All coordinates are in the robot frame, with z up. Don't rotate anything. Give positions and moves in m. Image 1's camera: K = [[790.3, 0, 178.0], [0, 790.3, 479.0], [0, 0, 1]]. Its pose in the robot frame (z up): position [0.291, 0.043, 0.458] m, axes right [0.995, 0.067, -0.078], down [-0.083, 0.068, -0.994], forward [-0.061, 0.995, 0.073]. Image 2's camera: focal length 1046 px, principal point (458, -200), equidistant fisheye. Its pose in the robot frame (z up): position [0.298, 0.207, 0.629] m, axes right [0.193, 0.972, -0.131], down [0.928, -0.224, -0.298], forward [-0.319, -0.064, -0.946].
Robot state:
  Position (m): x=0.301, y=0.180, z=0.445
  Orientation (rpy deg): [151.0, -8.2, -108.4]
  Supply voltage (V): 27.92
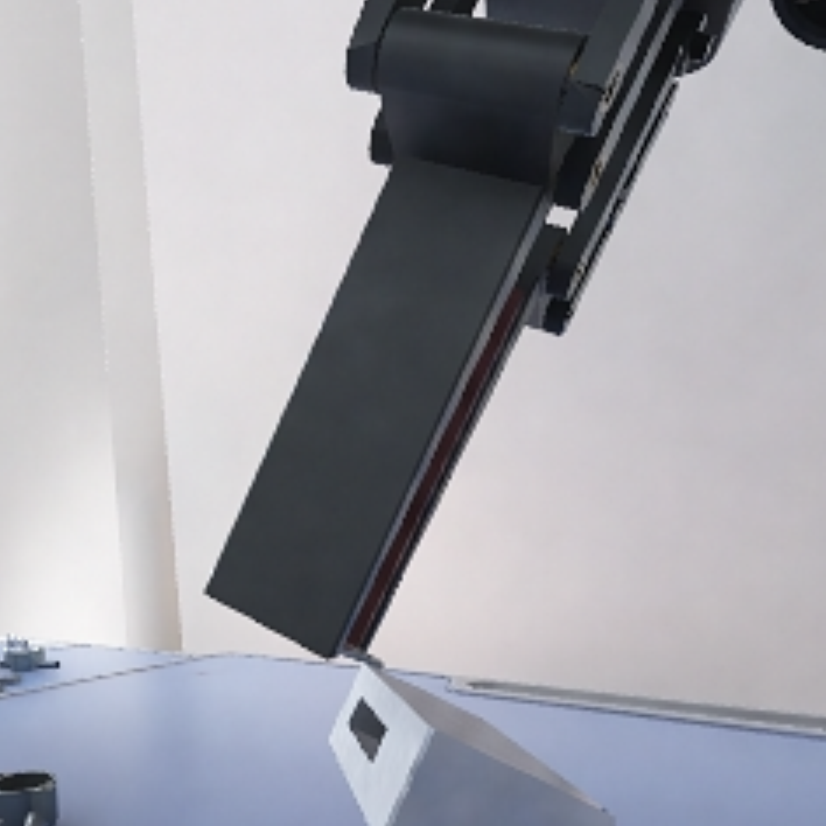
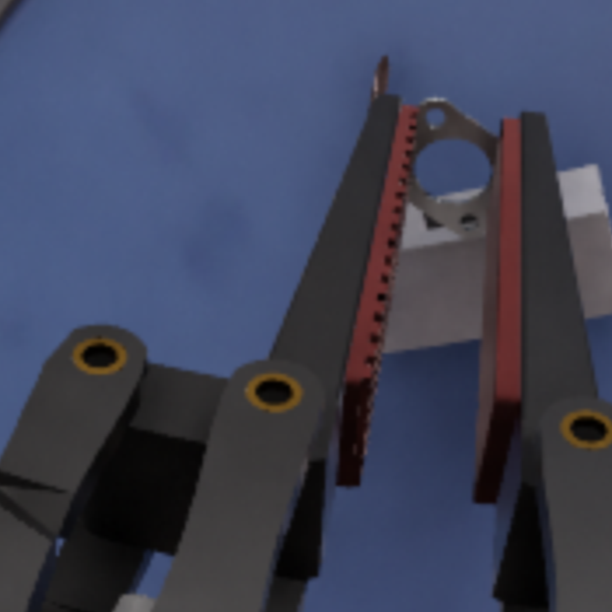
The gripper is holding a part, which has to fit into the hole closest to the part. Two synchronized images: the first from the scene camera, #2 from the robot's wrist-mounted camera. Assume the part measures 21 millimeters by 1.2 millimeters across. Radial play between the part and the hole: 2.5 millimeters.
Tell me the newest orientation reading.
[151.0, -8.2, -108.4]
